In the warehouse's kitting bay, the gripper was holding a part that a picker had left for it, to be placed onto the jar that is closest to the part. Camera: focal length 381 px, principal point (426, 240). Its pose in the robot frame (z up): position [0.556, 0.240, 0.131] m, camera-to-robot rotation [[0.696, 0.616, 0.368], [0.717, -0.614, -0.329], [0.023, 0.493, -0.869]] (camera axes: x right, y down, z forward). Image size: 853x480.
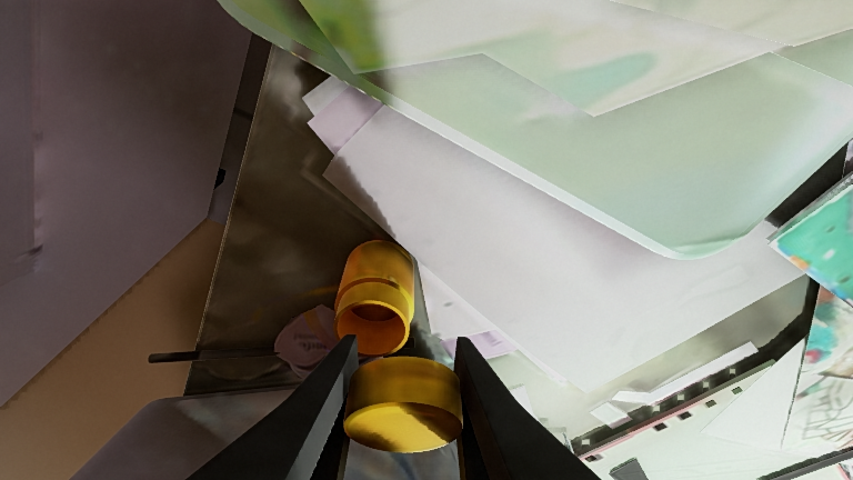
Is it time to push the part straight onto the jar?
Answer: Not yet. Tilt the part's rear end 12 degrees toward the camera, pivoting on its leading end. Move the part 11.0 mm left and 6.2 mm away from the camera. Then push it straight on.
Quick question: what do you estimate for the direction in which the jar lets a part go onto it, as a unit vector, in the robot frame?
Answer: [0.00, 0.00, -1.00]
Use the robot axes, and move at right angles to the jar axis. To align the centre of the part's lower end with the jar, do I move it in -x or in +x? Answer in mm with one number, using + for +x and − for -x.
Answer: -4.7
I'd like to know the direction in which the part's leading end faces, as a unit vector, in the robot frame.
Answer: [-0.14, 0.15, -0.98]
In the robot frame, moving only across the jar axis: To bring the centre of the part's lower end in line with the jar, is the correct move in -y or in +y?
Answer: -y
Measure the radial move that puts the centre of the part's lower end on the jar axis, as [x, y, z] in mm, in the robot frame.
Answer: [-4.7, -11.7, 0.0]
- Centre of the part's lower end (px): (405, 386)
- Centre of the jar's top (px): (371, 330)
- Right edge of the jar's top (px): (409, 332)
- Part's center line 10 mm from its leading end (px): (403, 426)
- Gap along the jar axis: 26.3 mm
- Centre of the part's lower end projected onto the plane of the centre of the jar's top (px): (407, 318)
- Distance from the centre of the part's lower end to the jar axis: 12.6 mm
